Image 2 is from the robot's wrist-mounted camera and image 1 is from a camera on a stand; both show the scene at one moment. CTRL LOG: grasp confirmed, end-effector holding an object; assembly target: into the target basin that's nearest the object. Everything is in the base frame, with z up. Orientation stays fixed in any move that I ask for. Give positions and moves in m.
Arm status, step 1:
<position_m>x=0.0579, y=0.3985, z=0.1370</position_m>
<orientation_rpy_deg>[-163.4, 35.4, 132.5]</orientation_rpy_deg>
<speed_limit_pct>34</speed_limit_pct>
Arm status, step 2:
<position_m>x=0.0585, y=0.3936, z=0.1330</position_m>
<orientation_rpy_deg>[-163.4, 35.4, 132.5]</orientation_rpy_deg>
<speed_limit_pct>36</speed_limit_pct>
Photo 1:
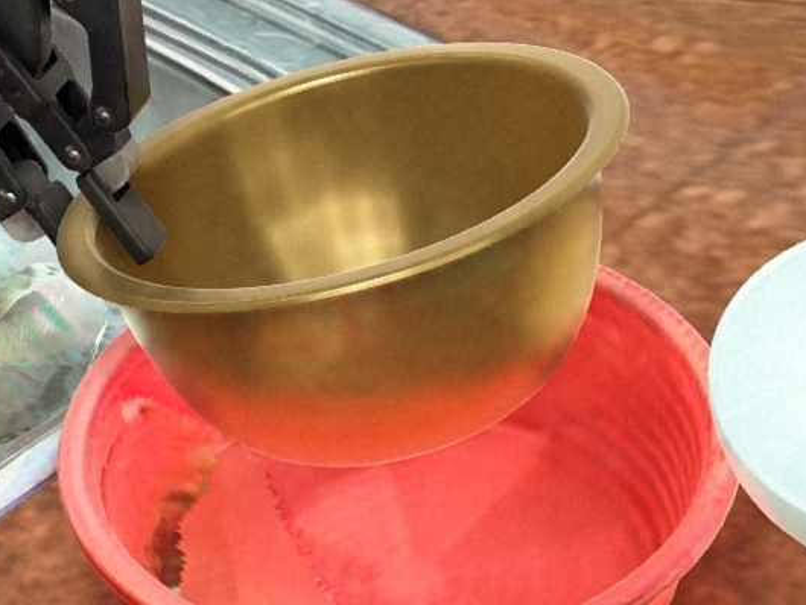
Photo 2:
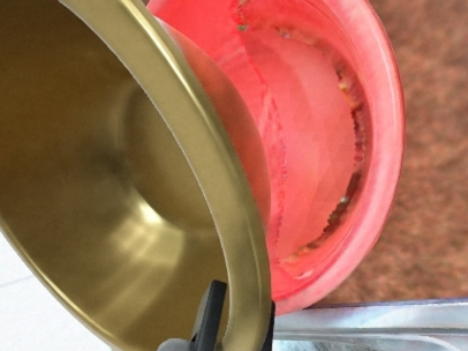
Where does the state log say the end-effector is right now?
x=0.0585, y=0.3936, z=0.1330

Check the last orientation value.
[-163.4, 35.4, 132.5]

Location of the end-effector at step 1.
x=0.0579, y=0.3985, z=0.1370

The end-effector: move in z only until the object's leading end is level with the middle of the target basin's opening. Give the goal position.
x=0.0585, y=0.3936, z=0.1149
